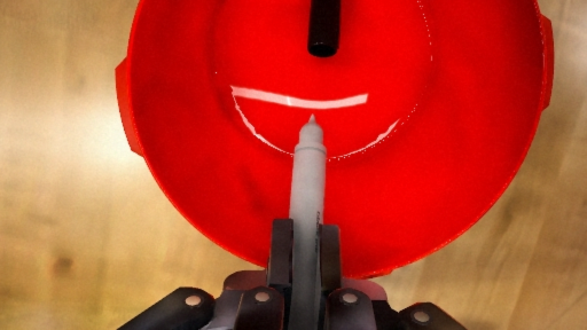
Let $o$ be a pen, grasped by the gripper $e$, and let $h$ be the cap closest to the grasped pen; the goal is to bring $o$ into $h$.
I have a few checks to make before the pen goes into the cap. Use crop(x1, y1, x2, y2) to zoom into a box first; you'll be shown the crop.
crop(210, 30, 410, 230)
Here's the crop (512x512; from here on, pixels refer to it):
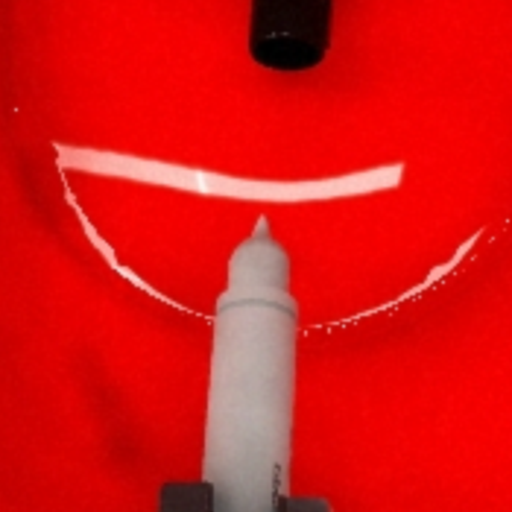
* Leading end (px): (262, 216)
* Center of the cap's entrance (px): (286, 53)
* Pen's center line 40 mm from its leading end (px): (246, 467)
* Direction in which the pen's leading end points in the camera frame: [0.07, -0.88, 0.47]
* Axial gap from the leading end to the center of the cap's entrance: 28.0 mm
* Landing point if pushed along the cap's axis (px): (274, 45)
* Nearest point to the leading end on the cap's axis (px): (275, 224)
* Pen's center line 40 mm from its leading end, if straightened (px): (244, 484)
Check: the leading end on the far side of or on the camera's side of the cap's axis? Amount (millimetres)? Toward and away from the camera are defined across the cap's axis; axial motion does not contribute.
Camera's side, 2.6 mm
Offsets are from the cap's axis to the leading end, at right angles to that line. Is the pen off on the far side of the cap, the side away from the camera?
No
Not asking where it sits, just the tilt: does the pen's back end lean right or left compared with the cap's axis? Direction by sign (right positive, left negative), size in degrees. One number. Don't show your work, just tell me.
0
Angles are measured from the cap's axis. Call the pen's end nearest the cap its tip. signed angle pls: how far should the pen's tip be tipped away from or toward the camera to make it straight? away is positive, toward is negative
-11°
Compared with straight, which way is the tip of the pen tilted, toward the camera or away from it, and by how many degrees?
Away from the camera, 11°
